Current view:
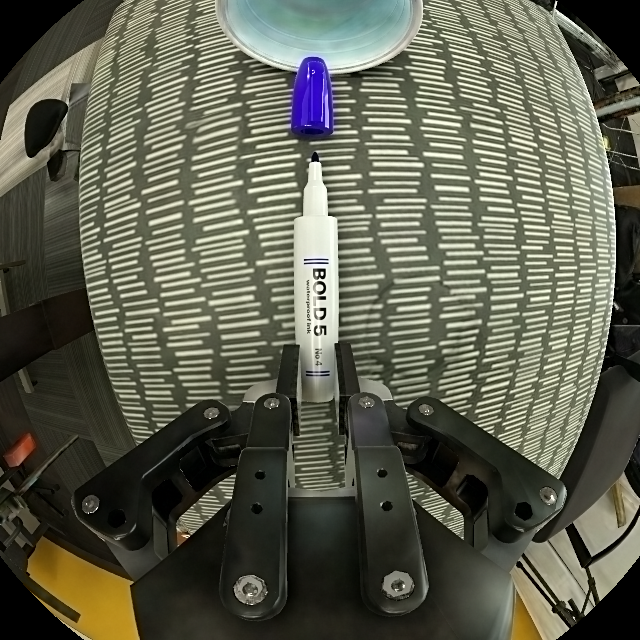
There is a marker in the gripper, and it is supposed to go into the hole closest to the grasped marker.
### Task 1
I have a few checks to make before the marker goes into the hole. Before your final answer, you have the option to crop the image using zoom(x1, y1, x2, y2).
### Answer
zoom(270, 100, 370, 200)
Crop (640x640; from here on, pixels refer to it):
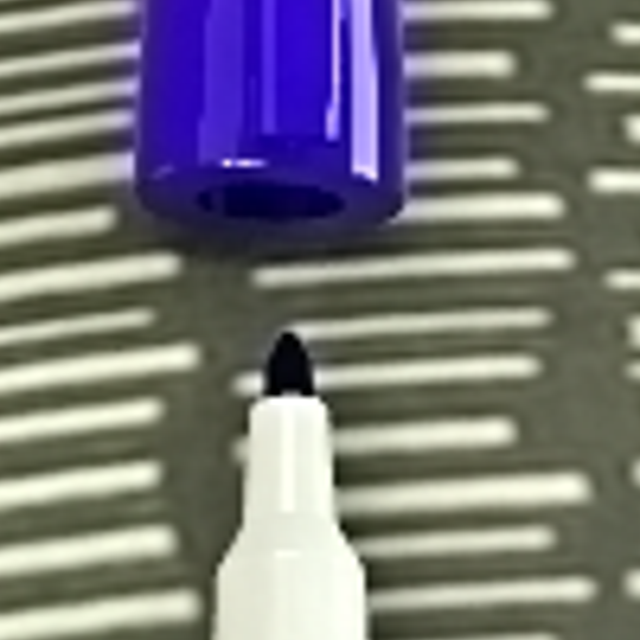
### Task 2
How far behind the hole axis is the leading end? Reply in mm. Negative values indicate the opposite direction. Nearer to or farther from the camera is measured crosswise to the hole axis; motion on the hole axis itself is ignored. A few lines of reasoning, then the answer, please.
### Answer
Leading end at [288, 330], hole at [270, 200]
Gap along the axis ≈ 13.2 mm
Pushed straight in, it lands at [289, 186]
Its miss has a component of 13.7 px toward the viewer
Scale that way ≈ 4.4 px/mm
Offset = 13.7 / 4.4 = 3.1 mm
Answer: -3.1
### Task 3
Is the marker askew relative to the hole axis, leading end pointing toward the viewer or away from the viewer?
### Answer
away
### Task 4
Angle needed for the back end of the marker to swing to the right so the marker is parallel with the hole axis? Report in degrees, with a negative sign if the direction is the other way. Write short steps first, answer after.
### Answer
Leading end at [288, 330]
20 mm back along its center line: [290, 544]
If it were straight, that would be at [286, 562]
The difference has a component of 3.4 px to the right
At about 12.9 px/mm, that's 3.4 / 12.9 = 0.3 mm
Its back end leans asin(0.3 / 20) = 1° that way, so its leading end points to the left
Answer: -1
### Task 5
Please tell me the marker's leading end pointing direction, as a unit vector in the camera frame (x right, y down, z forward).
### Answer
[-0.01, -1.00, -0.06]
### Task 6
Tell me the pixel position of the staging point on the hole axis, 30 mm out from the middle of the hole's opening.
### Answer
[267, 531]
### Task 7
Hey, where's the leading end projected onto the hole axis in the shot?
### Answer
[269, 341]
